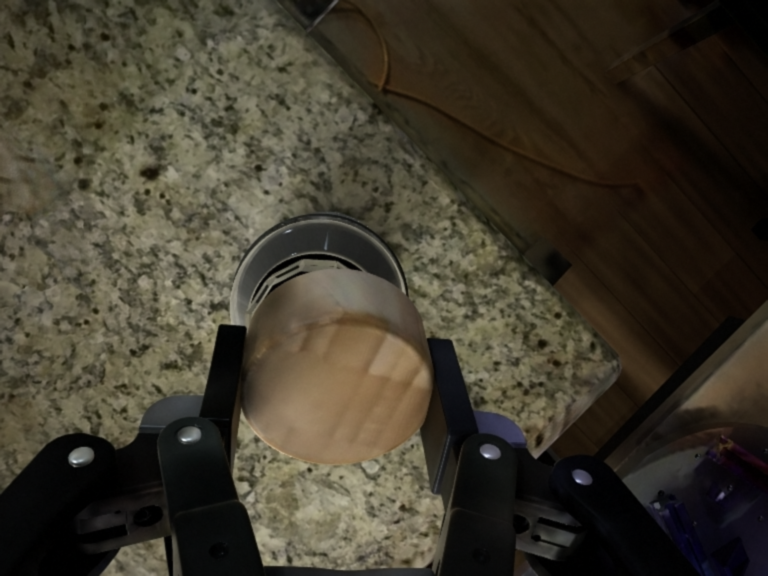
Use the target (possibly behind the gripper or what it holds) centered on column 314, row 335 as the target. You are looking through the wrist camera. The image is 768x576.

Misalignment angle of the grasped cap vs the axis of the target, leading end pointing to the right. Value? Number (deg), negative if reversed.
-1

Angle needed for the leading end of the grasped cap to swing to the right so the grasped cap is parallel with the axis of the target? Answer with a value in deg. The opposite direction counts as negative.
1

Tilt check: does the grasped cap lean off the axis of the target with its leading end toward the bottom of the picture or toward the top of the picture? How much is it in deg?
25 degrees up

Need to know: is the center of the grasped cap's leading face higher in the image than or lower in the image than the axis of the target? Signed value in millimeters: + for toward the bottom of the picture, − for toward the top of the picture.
-1
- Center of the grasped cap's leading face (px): x=337, y=343
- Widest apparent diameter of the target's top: 141 px
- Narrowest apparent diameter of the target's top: 137 px
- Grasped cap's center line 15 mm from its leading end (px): x=338, y=378
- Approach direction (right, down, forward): [-0.07, -0.12, 0.99]
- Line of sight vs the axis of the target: 12 degrees

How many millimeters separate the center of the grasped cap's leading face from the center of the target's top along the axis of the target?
Unclear when looking along the axis: roughly 10 to 30 mm. A look from the side would help.
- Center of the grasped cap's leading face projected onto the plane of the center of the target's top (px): x=337, y=332
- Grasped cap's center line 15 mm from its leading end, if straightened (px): x=336, y=355
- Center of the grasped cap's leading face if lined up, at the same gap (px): x=312, y=346
